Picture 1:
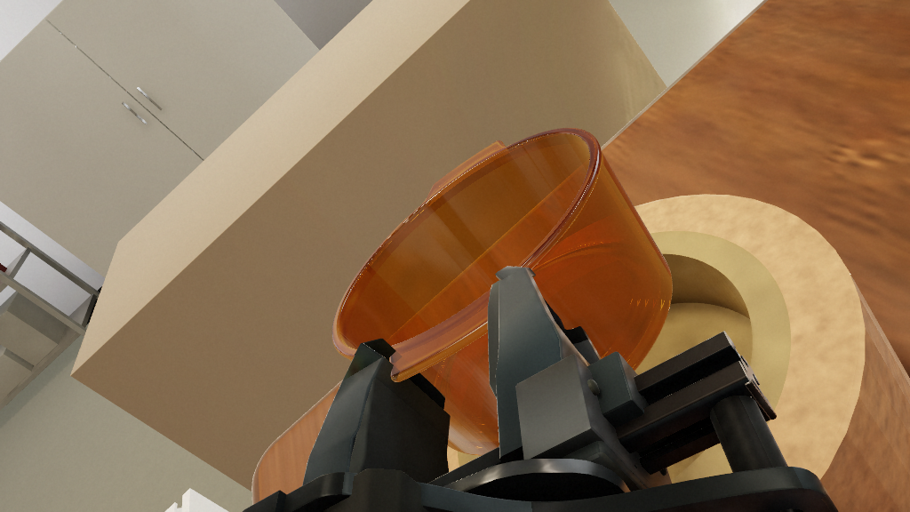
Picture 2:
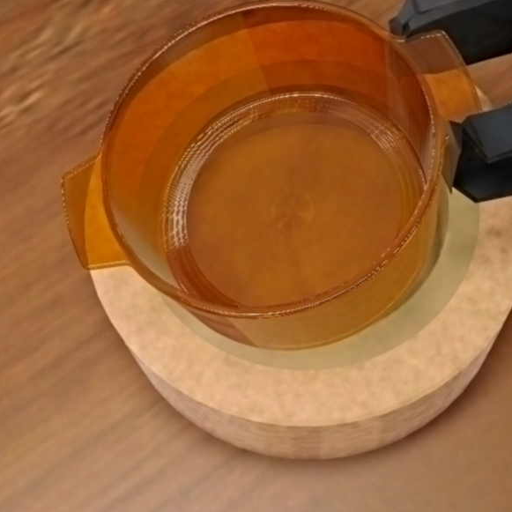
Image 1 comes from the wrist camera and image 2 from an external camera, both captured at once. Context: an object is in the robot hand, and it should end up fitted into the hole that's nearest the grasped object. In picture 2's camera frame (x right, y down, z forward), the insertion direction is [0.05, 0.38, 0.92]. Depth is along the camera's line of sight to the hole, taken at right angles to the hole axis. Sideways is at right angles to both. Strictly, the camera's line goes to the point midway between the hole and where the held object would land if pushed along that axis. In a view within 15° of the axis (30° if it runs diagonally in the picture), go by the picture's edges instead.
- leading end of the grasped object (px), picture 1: [544, 339]
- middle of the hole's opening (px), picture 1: [601, 370]
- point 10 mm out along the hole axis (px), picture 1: [582, 349]
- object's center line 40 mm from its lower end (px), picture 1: [457, 234]
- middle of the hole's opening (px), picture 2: [306, 204]
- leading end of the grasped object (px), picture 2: [293, 214]
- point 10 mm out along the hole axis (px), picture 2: [305, 189]
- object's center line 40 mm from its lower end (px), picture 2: [264, 148]
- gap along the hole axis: 14 mm
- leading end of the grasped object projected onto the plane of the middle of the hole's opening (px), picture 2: [295, 235]
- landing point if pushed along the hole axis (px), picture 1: [572, 368]
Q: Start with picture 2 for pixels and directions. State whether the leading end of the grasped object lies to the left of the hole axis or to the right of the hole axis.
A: left
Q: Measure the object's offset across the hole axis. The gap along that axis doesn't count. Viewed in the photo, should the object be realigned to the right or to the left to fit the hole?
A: Right
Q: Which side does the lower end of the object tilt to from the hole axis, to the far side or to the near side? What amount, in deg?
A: far side, 1.4°
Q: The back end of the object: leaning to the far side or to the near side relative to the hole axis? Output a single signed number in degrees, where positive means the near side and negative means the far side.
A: +1.4
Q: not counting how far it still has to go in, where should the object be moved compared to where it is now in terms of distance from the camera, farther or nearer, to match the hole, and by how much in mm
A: farther, 10 mm
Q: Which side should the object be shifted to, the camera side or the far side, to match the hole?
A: The far side, 10 mm.
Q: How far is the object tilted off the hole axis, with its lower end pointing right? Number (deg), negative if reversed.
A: +8.0
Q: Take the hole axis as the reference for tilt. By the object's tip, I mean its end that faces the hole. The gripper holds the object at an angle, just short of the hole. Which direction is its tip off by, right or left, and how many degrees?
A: Right, 8.0 degrees
